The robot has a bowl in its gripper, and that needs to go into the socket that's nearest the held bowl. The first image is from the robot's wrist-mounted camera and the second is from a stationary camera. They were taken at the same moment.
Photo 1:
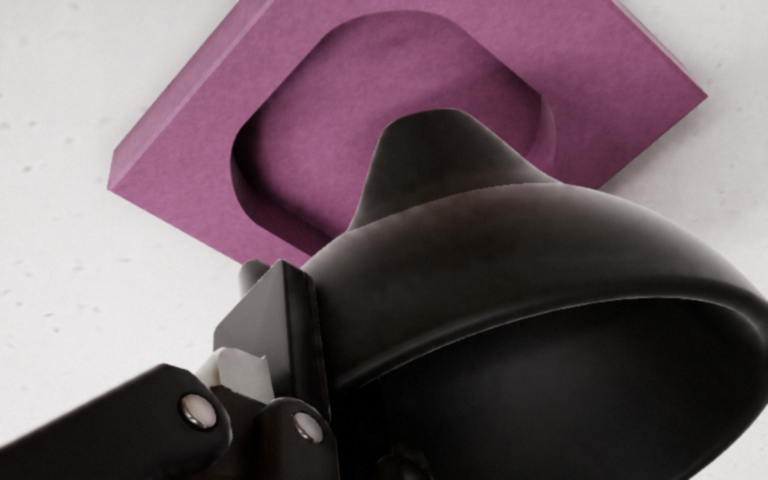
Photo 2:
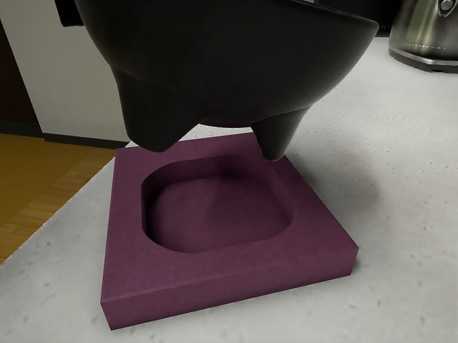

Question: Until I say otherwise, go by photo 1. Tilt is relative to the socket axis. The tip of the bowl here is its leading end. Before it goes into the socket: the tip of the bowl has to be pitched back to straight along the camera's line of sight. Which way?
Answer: Away from the lens

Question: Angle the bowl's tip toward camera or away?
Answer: away

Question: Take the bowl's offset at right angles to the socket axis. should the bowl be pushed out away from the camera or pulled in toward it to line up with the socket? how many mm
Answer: pushed out away from the camera, 5.6 mm

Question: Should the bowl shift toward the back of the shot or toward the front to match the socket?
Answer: Toward the back

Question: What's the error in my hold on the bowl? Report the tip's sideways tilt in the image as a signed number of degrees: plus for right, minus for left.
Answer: -7°

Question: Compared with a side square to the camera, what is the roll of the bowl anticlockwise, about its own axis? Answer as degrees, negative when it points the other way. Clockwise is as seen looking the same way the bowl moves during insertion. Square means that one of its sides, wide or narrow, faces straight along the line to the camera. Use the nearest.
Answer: 30
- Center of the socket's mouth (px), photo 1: (395, 162)
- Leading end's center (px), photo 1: (418, 245)
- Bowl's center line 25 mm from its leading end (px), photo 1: (450, 326)
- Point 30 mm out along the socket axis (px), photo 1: (411, 227)
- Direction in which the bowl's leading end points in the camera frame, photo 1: [-0.27, -0.74, 0.61]
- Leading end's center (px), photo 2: (202, 121)
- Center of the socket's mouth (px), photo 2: (215, 193)
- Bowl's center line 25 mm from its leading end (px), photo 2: (212, 73)
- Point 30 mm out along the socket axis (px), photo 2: (213, 148)
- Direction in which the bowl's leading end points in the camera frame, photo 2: [-0.23, 0.83, 0.51]
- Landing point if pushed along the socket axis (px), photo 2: (207, 190)
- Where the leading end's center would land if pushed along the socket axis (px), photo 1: (394, 146)
